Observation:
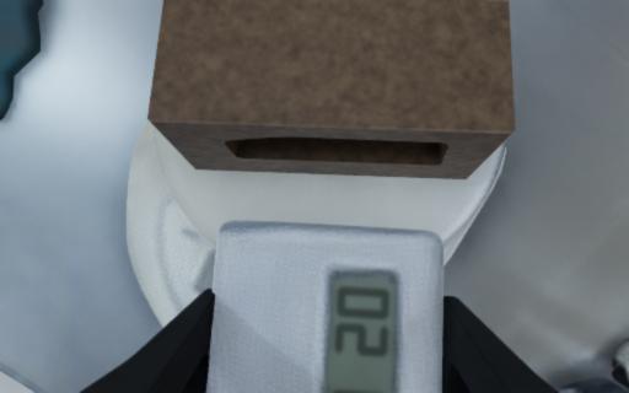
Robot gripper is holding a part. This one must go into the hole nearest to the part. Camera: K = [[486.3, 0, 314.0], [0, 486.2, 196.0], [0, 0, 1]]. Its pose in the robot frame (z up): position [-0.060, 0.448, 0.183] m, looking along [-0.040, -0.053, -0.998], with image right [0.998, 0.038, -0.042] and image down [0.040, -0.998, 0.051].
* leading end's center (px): (331, 227)
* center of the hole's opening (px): (336, 150)
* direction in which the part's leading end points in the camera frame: [0.06, -0.98, 0.17]
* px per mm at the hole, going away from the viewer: 1.3
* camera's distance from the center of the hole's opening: 12.1 cm
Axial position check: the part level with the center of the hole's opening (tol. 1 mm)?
no
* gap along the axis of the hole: 18.8 mm
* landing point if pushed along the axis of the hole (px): (334, 152)
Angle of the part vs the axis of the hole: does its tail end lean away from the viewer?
yes
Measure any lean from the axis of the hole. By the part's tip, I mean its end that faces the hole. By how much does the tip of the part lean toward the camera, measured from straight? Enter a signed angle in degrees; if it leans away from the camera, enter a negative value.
3.4°
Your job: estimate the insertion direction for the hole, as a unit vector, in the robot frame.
[0.00, 0.96, -0.28]
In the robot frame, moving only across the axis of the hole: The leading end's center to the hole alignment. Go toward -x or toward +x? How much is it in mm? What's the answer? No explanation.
0.4 mm +x
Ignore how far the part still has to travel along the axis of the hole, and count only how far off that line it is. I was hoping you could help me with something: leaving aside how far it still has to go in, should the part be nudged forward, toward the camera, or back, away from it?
forward
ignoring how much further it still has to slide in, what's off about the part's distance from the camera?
it's too far
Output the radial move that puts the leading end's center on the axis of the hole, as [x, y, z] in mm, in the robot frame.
[0.4, 0.5, 1.5]
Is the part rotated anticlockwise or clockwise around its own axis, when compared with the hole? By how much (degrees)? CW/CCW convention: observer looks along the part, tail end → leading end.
1.3 degrees clockwise
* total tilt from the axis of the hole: 3.5 degrees
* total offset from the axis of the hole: 1.6 mm
